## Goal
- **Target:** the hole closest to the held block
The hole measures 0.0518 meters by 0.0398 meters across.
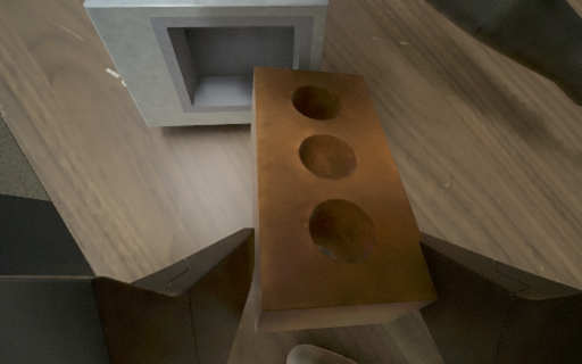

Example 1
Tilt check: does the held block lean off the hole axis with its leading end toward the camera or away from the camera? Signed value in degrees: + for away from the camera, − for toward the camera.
1
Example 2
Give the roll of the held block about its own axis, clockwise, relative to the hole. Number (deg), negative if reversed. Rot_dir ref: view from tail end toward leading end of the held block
7
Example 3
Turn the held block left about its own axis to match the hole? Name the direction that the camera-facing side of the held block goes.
Yes
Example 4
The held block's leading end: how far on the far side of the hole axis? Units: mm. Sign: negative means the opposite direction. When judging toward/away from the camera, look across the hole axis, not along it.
18.2
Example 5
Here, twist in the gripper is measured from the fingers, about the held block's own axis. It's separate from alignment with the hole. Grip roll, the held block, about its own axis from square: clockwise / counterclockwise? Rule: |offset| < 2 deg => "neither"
Clockwise
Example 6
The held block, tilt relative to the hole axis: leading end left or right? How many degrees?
Left, 1 deg
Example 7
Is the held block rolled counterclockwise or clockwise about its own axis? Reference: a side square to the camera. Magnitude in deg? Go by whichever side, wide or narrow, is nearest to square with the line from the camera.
Clockwise, 18 deg
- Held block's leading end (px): (302, 103)
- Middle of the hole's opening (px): (240, 70)
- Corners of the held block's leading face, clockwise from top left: (254, 65), (363, 74), (340, 132), (250, 128)
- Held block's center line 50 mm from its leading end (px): (316, 187)
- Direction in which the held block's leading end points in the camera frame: [-0.09, -0.83, 0.56]
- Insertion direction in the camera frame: [-0.08, -0.83, 0.55]
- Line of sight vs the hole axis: 36 deg
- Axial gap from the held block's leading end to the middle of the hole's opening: 2.7 mm
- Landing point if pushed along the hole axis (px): (302, 99)
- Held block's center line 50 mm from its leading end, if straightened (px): (315, 188)
